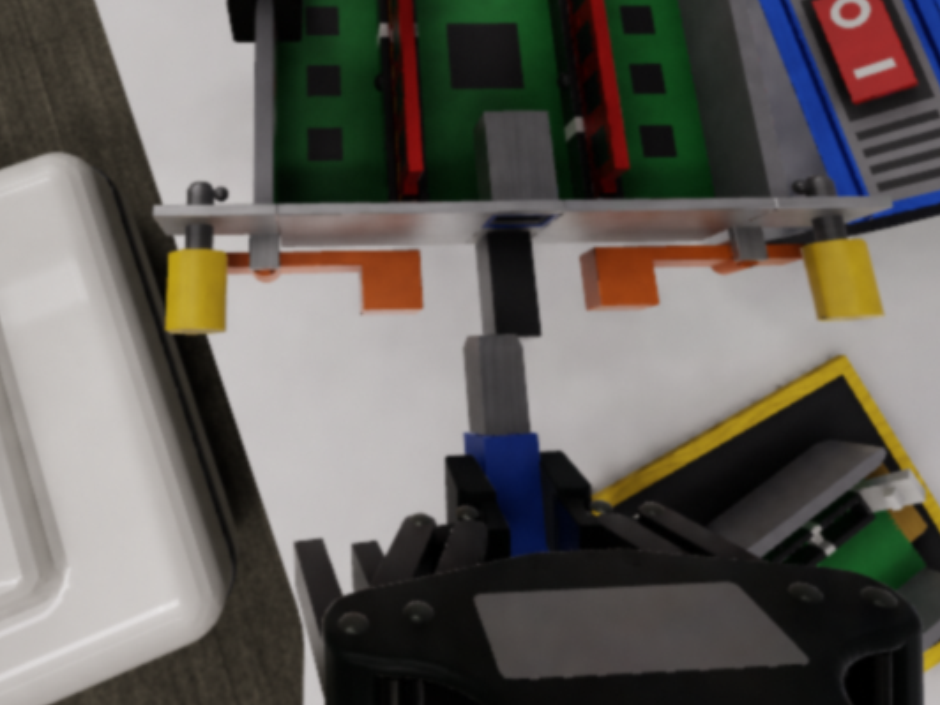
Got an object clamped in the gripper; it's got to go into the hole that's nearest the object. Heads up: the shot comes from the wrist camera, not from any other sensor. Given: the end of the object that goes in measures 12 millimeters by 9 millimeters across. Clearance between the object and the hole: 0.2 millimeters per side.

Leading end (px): (491, 334)
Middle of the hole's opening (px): (520, 221)
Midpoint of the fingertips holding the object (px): (504, 488)
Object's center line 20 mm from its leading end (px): (498, 419)
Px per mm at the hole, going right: 4.0
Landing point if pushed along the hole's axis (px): (482, 224)
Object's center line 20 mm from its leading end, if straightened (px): (498, 420)

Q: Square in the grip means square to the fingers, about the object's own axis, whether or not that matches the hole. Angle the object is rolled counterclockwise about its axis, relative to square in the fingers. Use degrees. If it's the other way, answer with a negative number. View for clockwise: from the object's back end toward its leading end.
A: -13

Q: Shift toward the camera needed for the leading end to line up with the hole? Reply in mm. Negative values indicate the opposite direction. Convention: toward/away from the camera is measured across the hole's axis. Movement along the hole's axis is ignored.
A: 0.1

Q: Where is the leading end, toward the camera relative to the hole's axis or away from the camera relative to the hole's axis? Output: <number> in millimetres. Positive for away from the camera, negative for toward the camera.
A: 0.1

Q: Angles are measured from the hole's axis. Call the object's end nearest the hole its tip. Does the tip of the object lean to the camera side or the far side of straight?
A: It leans to the camera side, by 5°.

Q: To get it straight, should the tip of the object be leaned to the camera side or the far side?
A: Lean it 5° to the far side.

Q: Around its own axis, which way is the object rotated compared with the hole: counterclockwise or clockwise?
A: Clockwise

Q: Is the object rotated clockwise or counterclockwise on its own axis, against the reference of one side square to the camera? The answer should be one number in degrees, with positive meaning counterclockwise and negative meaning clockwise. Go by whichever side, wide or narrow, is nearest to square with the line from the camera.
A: -25
